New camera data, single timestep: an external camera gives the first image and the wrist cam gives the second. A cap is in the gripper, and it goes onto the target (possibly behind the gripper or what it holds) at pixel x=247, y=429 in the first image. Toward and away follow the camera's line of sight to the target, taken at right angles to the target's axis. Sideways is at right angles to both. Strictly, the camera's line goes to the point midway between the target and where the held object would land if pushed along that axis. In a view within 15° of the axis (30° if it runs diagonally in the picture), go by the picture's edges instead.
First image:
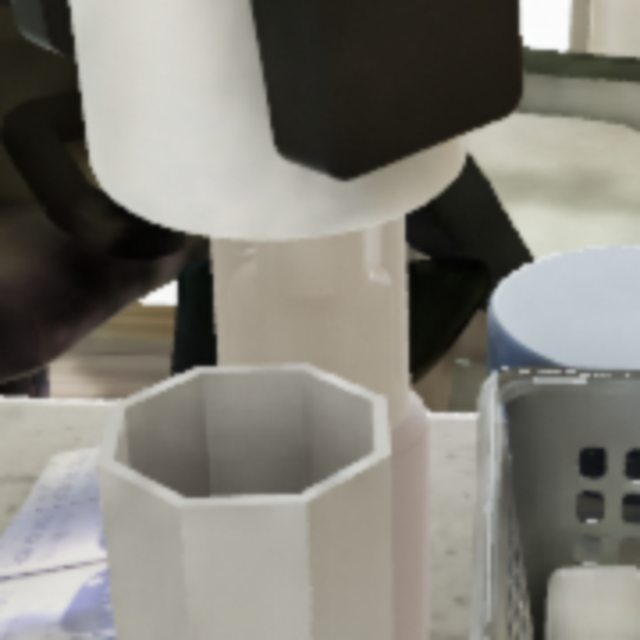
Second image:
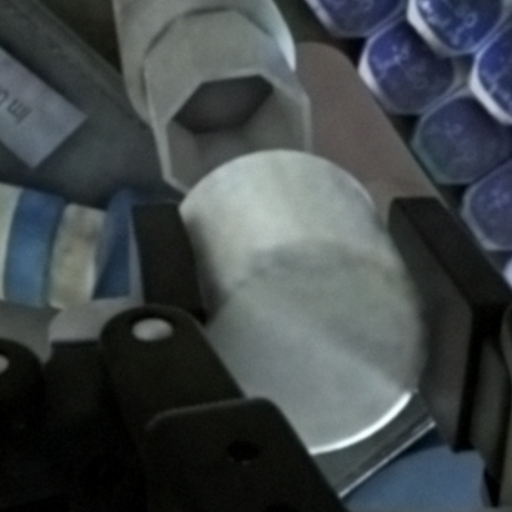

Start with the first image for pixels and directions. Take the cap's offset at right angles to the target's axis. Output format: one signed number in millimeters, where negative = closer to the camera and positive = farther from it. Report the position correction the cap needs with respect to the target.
-6.2

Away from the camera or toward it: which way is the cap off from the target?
away

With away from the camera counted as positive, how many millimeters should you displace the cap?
-6.2 mm

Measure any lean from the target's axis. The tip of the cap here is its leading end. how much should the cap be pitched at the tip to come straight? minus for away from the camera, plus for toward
+3°

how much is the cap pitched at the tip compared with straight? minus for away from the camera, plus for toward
-3°

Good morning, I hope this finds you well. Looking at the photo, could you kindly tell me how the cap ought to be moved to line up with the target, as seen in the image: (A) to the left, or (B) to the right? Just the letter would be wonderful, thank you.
A

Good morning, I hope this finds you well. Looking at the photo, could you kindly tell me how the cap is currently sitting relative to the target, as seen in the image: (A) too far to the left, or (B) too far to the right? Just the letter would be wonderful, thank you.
B

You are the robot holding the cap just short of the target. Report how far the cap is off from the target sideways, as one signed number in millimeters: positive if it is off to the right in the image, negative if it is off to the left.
+4.7 mm

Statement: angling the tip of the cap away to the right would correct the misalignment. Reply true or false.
false

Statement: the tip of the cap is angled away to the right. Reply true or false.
true

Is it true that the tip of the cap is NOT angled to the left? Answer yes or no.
yes
